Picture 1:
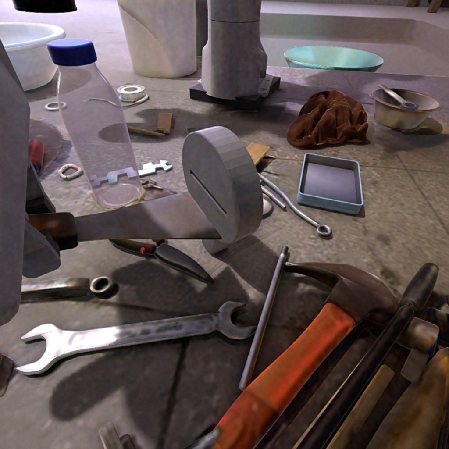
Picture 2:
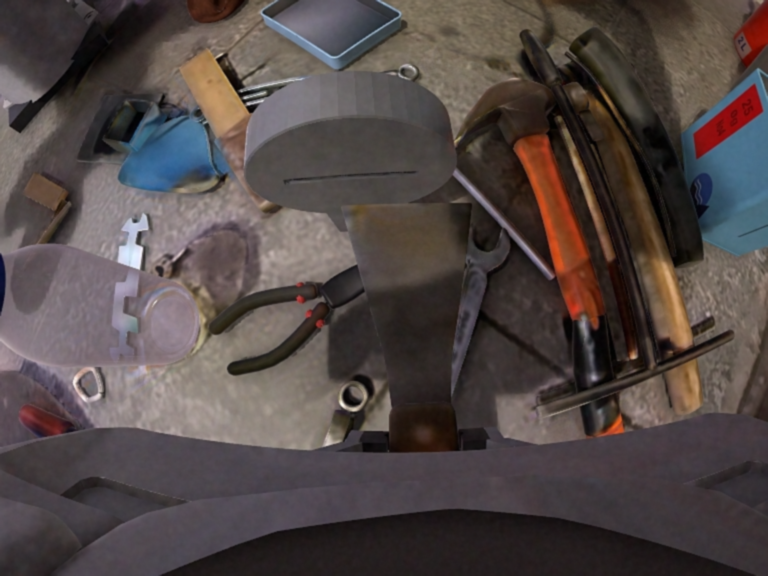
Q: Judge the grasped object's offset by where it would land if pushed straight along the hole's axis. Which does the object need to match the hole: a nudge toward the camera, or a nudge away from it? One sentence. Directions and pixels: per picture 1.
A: It needs a nudge away from the camera.
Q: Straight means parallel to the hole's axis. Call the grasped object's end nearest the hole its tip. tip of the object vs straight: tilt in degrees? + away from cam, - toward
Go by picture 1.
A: +9°
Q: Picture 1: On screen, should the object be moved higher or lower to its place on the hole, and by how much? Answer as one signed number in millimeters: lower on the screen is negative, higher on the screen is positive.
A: +16.7 mm
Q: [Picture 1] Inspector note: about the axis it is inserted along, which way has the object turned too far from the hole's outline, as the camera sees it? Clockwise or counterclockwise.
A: counterclockwise
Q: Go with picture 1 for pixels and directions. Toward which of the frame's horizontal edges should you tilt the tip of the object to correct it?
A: Toward the top edge
